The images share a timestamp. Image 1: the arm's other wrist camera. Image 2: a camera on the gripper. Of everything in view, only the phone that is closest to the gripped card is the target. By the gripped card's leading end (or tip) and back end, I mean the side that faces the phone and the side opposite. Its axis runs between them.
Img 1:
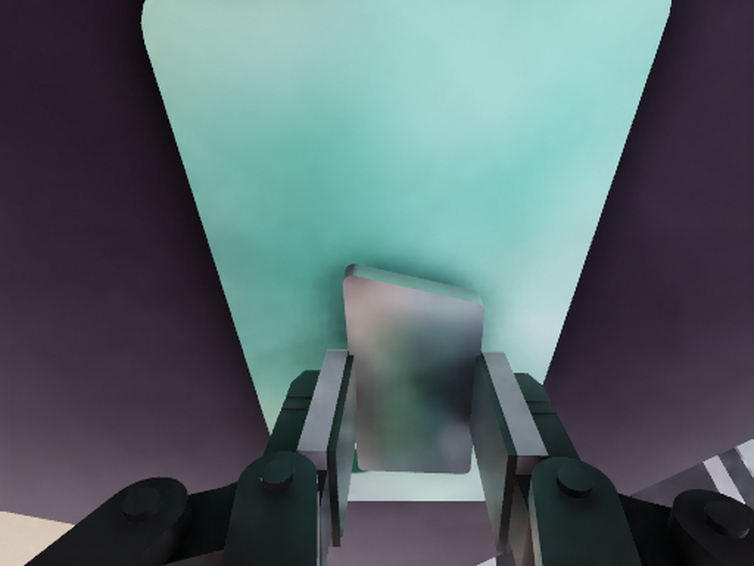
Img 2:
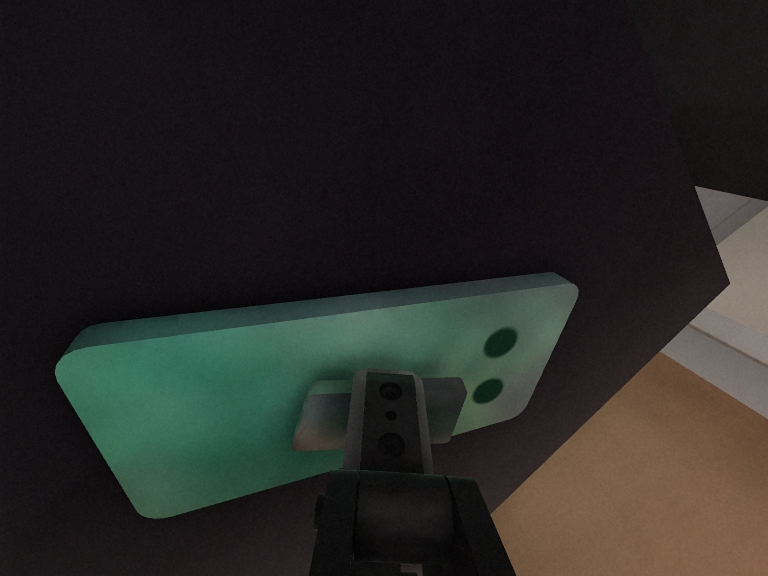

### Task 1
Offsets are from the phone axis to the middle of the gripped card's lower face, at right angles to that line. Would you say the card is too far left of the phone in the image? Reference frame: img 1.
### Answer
No

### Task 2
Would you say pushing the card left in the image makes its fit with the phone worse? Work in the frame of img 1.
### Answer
No

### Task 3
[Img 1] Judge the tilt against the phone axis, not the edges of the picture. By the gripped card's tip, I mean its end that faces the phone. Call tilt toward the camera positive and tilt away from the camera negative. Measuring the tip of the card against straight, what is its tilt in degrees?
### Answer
-13.6°

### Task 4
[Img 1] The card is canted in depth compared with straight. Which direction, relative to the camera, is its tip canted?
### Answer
Away from the camera

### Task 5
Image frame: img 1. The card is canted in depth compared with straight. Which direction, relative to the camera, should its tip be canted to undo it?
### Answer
Toward the camera

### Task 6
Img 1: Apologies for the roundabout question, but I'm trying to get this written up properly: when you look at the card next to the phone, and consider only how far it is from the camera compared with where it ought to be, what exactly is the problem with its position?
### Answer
It's too close to the camera

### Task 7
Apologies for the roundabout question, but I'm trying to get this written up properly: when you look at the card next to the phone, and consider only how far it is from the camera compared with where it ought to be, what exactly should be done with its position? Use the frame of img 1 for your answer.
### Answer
Move it farther from the camera
